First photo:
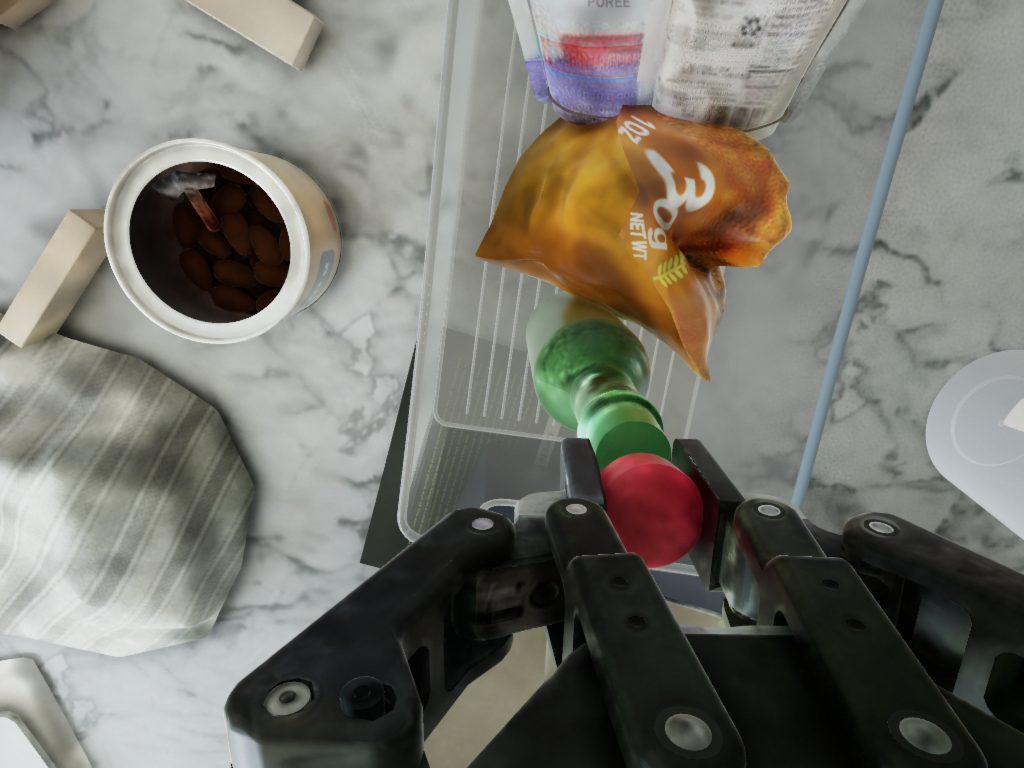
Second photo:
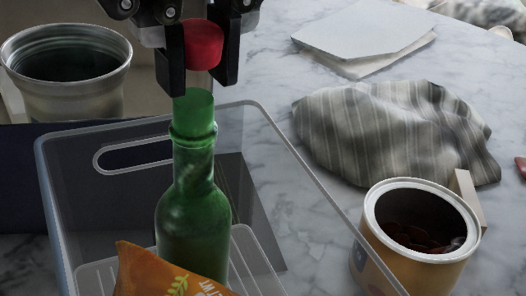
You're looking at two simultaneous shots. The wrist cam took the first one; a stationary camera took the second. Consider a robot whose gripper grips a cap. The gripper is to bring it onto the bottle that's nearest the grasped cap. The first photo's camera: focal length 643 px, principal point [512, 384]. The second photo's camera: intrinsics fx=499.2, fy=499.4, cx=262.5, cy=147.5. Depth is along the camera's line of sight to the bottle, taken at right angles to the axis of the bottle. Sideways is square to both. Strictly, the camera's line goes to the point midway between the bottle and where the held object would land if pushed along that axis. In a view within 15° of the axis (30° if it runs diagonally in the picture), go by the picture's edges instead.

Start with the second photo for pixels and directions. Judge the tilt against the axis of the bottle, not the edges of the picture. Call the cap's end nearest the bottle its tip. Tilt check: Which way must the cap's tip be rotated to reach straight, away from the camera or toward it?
The tip must be rotated 9° toward the camera.
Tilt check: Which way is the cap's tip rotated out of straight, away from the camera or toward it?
The tip is rotated 9° away from the camera.
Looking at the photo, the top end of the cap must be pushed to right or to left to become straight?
left
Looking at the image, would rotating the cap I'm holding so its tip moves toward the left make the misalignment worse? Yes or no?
Yes
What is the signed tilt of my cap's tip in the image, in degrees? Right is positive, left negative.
-4°
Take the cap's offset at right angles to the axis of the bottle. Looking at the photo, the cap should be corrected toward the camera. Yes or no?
Yes
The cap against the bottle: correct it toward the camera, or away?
toward the camera
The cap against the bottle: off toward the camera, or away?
away
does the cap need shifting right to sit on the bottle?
no
